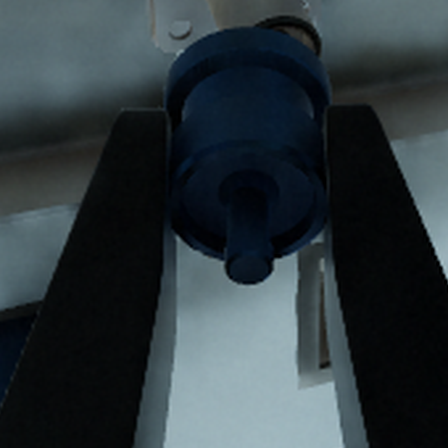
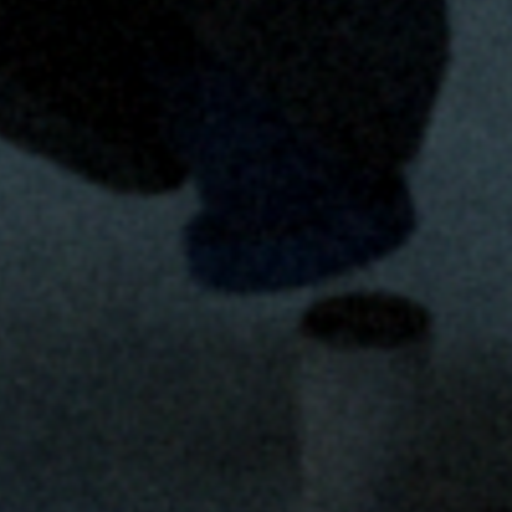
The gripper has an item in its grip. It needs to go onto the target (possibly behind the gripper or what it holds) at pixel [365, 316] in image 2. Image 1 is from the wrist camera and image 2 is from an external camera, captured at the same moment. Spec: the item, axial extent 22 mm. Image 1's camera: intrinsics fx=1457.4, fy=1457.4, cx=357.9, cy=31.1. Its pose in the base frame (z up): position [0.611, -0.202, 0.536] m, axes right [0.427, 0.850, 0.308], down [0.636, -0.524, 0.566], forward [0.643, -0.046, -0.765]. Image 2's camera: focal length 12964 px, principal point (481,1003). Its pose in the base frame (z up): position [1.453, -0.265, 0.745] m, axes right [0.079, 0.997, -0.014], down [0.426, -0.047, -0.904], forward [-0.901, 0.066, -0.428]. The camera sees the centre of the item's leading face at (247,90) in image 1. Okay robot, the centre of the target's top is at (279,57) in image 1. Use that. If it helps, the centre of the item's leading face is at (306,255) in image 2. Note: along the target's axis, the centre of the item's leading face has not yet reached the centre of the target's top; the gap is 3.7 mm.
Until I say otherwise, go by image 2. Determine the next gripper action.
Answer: Swing the item's back end 13° to the right and 6° toward the viewer, pivoting on its leading end. Move the item 4 mm to the right and 1 mm toward the viewer. Then push it straight on.
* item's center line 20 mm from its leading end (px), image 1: (248,248)
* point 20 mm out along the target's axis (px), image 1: (344,200)
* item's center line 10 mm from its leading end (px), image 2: (268,106)
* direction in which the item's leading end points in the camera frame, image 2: [0.24, 0.92, 0.32]
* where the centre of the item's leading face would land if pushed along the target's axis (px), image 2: (307,309)
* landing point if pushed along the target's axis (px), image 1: (237,66)
